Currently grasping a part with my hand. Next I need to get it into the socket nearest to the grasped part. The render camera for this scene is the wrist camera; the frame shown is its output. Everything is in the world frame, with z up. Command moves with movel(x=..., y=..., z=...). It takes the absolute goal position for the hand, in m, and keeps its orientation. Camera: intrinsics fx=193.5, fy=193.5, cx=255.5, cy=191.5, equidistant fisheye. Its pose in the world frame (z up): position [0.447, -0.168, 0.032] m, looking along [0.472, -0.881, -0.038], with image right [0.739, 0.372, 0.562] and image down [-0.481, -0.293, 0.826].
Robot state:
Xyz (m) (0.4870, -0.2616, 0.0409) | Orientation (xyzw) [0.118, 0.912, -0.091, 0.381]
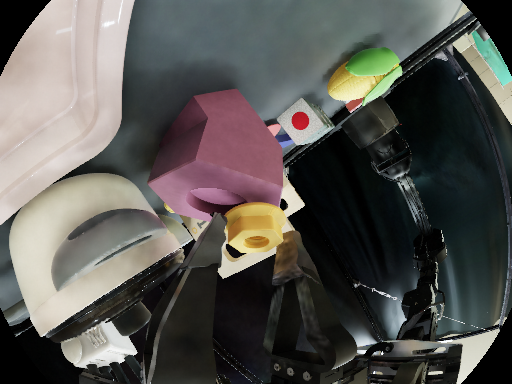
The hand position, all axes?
(0.4870, -0.2616, 0.0409)
